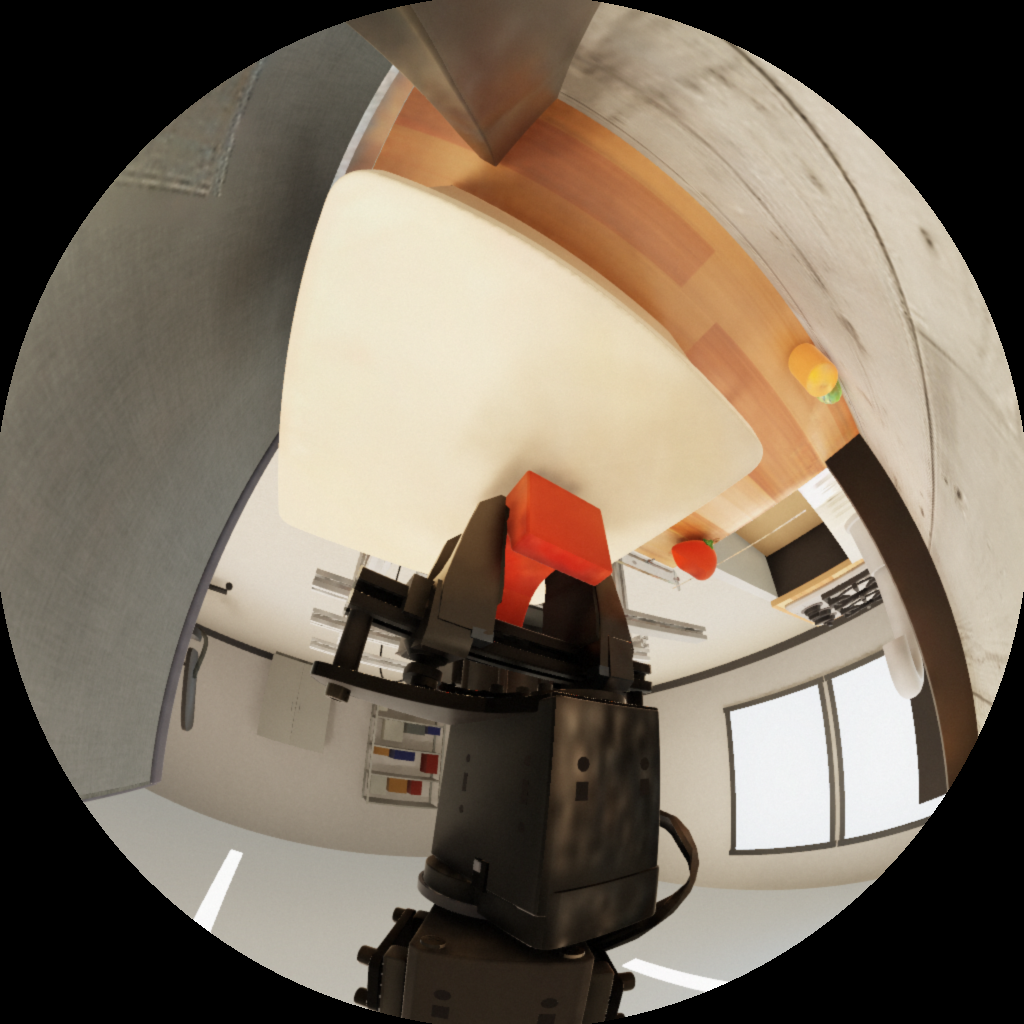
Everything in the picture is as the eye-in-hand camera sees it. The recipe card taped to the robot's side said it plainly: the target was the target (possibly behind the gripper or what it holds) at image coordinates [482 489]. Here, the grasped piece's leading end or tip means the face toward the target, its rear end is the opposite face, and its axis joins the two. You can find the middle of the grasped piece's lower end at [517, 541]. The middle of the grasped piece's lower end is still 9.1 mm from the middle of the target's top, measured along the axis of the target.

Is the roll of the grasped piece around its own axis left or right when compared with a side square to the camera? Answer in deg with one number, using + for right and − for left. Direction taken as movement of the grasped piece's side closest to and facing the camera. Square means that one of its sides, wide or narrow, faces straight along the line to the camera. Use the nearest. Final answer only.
31.1

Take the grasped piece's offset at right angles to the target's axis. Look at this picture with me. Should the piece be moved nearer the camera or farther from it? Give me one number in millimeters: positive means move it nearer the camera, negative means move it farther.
+17.7 mm

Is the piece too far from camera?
Yes

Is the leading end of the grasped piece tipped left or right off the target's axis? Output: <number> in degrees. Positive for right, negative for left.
0.8

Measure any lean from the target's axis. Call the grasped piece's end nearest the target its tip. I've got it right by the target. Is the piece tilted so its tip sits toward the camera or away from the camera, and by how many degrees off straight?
Tip away from the camera, 10.2°

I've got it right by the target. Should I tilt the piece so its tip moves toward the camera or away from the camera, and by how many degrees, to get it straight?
Tip toward the camera, 10.2°
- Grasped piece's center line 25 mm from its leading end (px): [515, 597]
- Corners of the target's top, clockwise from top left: [339, 160], [776, 457], [537, 607], [273, 520]
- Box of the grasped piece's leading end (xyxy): [447, 467, 601, 592]
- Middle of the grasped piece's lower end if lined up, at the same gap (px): [480, 510]
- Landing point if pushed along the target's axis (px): [517, 521]
